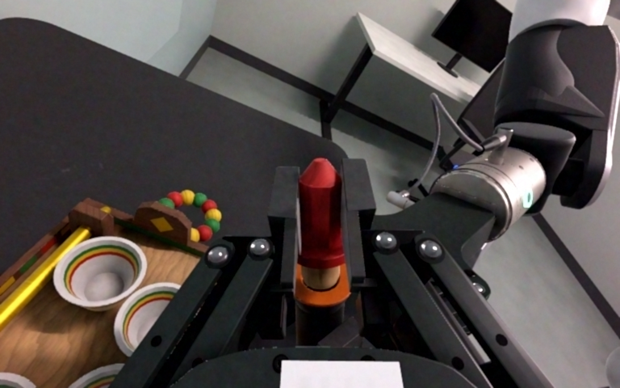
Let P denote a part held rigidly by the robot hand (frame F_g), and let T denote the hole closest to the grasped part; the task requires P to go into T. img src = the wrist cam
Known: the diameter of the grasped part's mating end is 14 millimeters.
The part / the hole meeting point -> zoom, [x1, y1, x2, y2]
[160, 100, 400, 340]
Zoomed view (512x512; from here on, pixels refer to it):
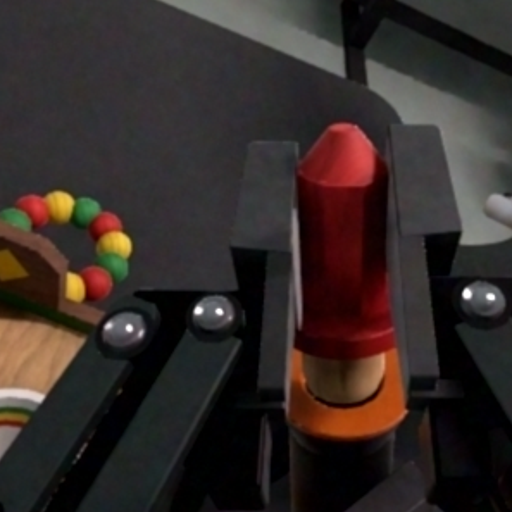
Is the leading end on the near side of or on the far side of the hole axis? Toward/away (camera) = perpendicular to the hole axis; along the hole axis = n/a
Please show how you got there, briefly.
Leading end at (342, 378), hole at (342, 377)
Gap along the axis ≈ 7.1 mm
Pushed straight in, it lands at (341, 408)
Its miss has a component of 31.0 px to the near side
Scale that way ≈ 4.01 px/mm
Offset = 31.0 / 4.01 = 7.7 mm
Answer: near side
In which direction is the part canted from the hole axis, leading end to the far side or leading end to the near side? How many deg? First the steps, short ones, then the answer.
If it were straight, the part would be seen about 47° from end-on
It's seen about 48° from end-on
Its back end leans 48 - 47 = 1° to the far side, so its leading end points to the near side
Answer: near side, 1 degree
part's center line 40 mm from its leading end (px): (342, 163)
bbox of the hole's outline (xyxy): [303, 350, 381, 406]
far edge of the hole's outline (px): (343, 350)
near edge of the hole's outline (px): (341, 407)
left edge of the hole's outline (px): (303, 375)
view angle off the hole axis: 47 degrees
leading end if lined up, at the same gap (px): (343, 348)
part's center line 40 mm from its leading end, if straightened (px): (346, 165)
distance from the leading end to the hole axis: 7.7 mm
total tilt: 1 degree
